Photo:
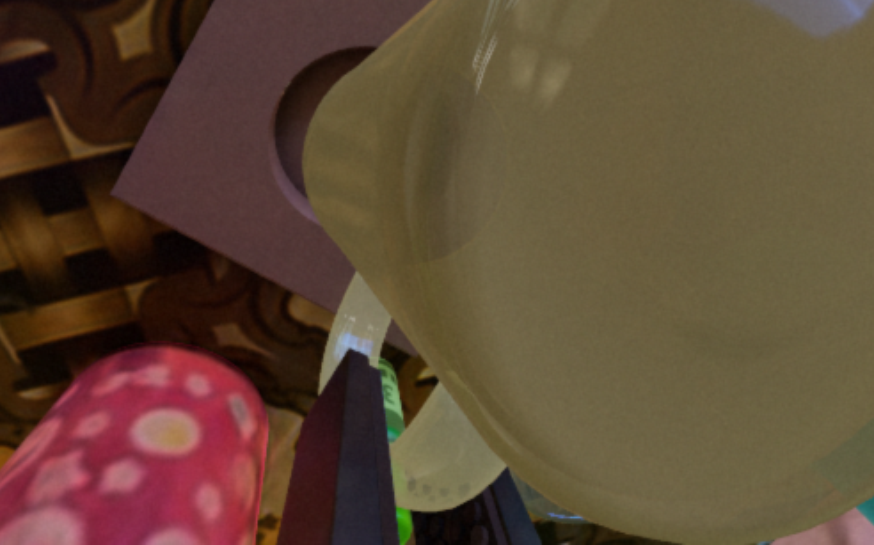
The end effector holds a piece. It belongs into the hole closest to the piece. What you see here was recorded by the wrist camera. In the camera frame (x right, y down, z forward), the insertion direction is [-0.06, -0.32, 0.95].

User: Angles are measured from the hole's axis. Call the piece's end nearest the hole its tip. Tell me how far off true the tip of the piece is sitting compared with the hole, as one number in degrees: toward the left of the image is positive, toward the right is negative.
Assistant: 7°
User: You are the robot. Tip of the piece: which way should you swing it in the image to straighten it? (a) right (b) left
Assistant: a
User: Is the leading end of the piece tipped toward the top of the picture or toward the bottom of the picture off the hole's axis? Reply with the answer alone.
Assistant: Down
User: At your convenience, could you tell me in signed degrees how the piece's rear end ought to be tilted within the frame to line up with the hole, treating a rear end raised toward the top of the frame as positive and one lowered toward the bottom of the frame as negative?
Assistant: -13°
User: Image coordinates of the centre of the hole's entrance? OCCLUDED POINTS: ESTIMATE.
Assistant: (365, 147)
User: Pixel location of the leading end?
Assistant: (411, 164)
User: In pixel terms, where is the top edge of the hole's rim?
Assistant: (364, 46)
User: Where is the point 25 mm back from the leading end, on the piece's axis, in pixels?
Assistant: (433, 166)
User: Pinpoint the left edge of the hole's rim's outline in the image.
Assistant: (267, 148)
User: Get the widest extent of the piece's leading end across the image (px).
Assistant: 217
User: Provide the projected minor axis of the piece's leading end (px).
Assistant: 208
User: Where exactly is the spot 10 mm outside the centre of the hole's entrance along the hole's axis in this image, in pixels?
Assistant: (366, 152)
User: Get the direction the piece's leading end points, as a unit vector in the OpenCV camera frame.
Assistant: [-0.18, -0.09, 0.98]
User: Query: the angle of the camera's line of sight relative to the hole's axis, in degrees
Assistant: 14
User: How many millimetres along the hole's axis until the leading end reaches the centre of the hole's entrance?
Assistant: Can't tell exactly when looking along the axis: about 15 to 36 mm. A look from the side would help.
